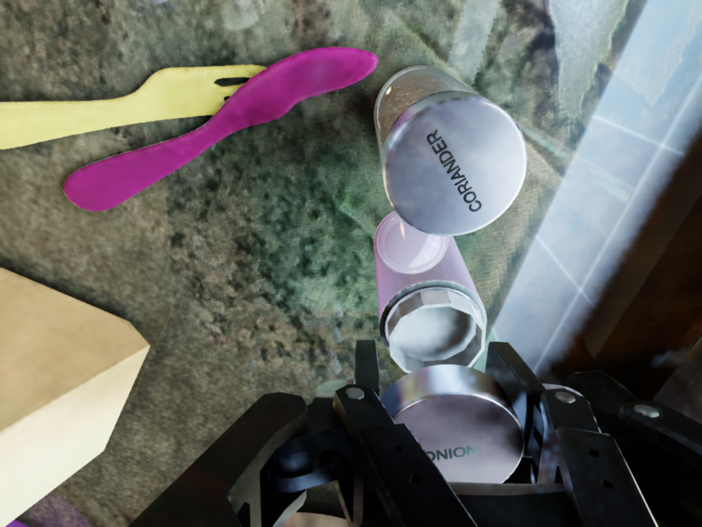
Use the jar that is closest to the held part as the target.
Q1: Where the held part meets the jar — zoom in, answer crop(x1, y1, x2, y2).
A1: crop(330, 217, 640, 527)
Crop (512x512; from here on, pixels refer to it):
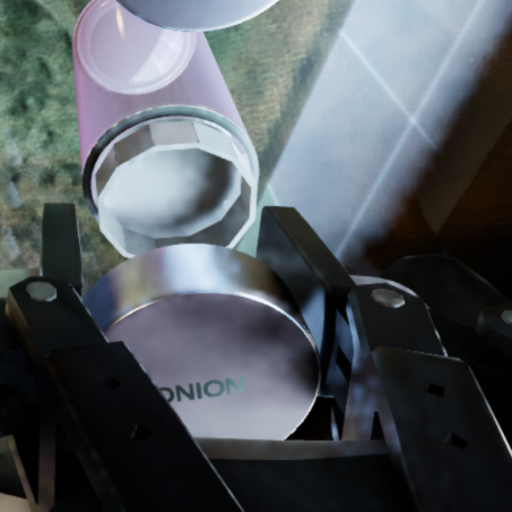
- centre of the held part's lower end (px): (184, 336)
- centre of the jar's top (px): (176, 208)
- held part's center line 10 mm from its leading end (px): (194, 377)
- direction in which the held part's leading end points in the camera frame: [0.00, -0.41, 0.91]
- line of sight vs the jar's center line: 41 deg
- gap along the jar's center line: 36.2 mm
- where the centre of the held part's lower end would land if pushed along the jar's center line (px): (158, 212)
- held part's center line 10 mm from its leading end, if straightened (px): (193, 381)
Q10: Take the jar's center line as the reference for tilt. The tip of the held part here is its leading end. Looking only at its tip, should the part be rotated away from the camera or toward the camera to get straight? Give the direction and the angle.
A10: Toward the camera, 5°
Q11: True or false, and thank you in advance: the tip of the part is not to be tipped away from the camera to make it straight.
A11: True
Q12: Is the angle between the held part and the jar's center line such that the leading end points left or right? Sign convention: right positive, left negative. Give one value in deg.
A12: -2
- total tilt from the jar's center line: 6 deg
